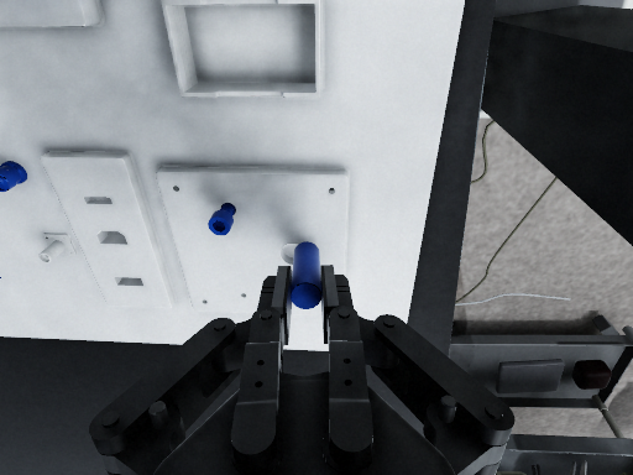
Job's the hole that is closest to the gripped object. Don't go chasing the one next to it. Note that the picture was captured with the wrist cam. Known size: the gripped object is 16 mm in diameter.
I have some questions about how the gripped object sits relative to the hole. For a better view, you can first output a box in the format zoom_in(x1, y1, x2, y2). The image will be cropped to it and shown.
zoom_in(240, 220, 370, 350)
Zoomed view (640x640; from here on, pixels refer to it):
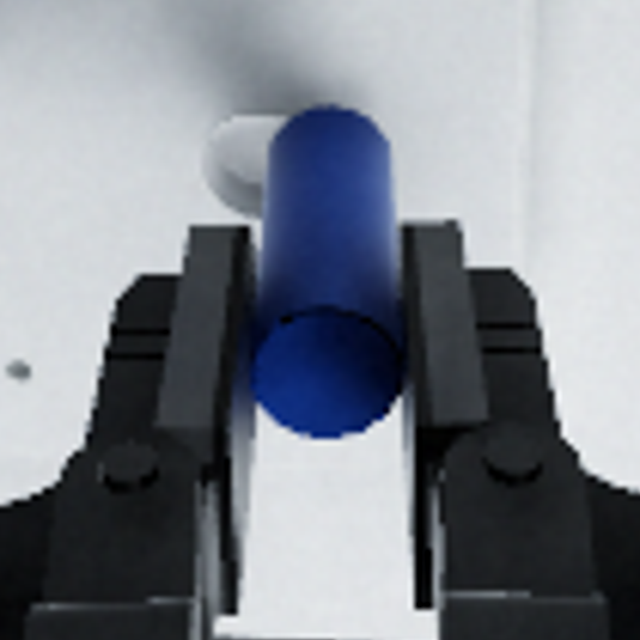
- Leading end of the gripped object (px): (329, 161)
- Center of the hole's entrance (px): (266, 168)
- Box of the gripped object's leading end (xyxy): [266, 104, 393, 217]
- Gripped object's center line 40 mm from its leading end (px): (327, 329)
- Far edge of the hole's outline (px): (258, 220)
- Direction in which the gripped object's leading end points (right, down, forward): [-0.02, -0.41, 0.91]
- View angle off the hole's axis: 38°
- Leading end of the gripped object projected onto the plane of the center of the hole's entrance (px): (332, 146)
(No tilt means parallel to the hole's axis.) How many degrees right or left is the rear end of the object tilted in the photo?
3° right.
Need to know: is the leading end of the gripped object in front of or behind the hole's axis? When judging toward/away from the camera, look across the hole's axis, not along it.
In front
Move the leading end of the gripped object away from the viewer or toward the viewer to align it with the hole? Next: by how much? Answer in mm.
Away, 5.4 mm
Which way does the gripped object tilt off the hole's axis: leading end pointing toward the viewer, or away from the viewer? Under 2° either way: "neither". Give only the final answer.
Away
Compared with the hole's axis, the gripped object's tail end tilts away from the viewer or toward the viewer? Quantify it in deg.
Toward, 11°
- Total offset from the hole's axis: 9.5 mm
